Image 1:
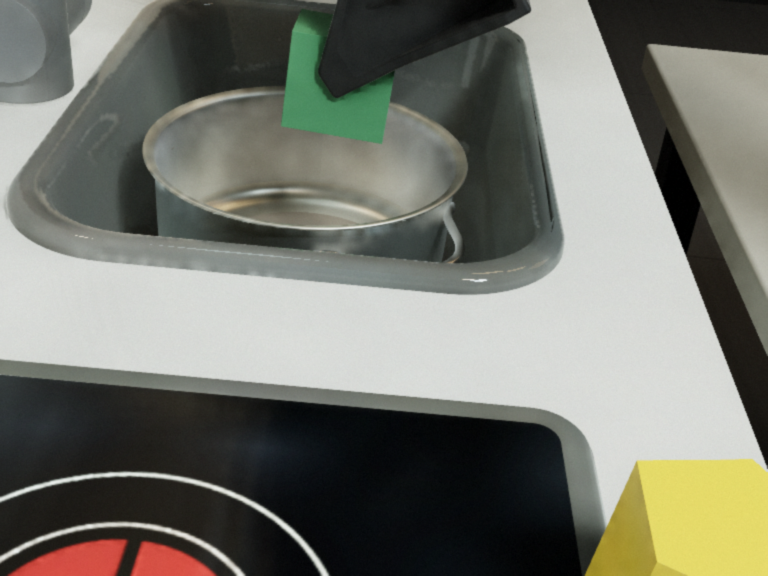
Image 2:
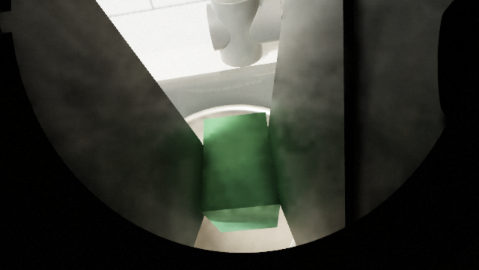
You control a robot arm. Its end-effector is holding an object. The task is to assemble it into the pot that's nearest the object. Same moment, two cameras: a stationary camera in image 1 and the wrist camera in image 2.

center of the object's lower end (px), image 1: (335, 121)
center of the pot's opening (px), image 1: (307, 147)
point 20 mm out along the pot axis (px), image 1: (310, 98)
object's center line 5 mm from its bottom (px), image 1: (336, 109)
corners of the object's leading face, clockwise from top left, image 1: (290, 100), (386, 117), (382, 144), (280, 126)
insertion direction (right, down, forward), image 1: [-0.08, 0.84, 0.54]
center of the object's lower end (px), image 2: (245, 189)
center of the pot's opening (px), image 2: (225, 182)
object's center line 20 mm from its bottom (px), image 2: (241, 174)
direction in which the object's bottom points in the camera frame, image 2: [0.11, 0.54, 0.83]
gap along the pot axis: 7 mm
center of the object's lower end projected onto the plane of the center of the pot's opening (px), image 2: (247, 195)
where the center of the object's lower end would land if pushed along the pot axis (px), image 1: (334, 137)
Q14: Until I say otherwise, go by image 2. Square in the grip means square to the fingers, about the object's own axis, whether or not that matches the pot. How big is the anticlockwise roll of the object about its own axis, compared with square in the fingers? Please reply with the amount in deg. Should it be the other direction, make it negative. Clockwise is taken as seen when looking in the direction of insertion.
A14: -1
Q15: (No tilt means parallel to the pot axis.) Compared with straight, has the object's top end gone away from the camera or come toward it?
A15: Toward
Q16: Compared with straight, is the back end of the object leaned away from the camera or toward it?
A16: Toward the camera
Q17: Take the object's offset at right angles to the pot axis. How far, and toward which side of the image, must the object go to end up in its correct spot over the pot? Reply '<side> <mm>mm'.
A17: left 9mm
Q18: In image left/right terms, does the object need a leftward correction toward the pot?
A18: Yes
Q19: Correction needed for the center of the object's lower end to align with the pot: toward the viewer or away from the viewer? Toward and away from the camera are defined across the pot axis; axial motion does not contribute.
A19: away
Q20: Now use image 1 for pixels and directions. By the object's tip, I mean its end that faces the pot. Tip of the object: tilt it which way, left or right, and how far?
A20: 4° to the right
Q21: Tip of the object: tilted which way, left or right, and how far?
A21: 4° to the left
